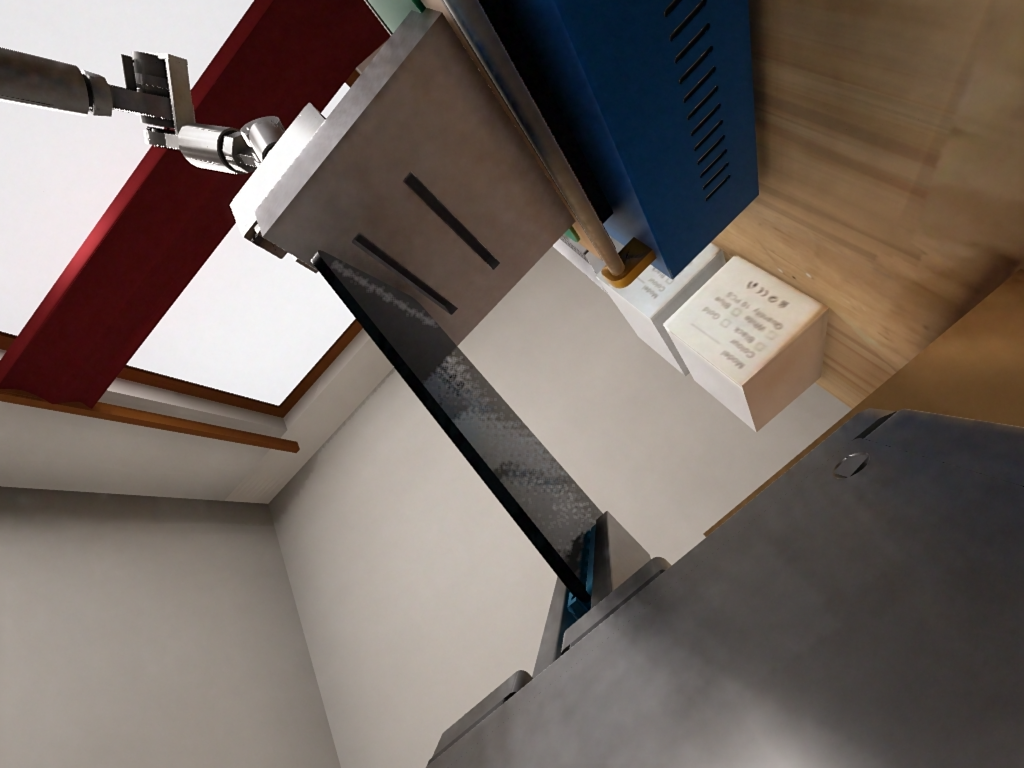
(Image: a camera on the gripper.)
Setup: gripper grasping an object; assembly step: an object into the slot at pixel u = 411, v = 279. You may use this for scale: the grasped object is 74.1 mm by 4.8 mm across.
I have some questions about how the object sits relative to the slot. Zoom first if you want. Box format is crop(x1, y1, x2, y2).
crop(120, 120, 720, 720)
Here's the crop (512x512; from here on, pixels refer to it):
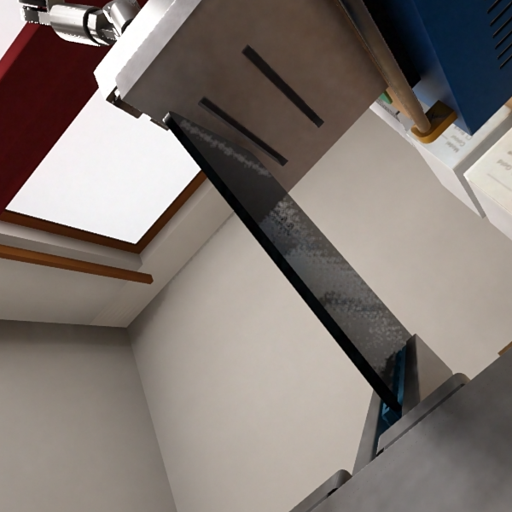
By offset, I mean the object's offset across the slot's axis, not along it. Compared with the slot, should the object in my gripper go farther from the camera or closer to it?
It should go farther from the camera.
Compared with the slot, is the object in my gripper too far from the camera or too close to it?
It's too close to the camera.
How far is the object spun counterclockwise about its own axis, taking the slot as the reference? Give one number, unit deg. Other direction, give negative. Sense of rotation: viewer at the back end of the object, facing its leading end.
1
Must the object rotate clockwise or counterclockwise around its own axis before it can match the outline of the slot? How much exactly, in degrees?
1 degree clockwise
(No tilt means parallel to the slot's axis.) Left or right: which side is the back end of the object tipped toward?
Right
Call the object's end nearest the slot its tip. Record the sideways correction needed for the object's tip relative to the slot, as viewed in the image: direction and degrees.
Right, 6°
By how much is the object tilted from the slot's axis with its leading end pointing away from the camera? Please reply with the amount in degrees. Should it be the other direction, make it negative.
-18
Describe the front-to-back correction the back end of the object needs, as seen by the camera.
Leaning toward the camera
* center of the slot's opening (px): x=248, y=135
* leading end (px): x=212, y=136
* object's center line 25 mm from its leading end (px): x=237, y=165
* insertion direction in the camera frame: [-0.49, -0.63, 0.60]
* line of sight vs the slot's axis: 35 degrees
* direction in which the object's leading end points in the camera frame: [-0.63, -0.71, 0.32]
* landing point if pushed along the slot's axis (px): x=206, y=125
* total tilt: 19 degrees
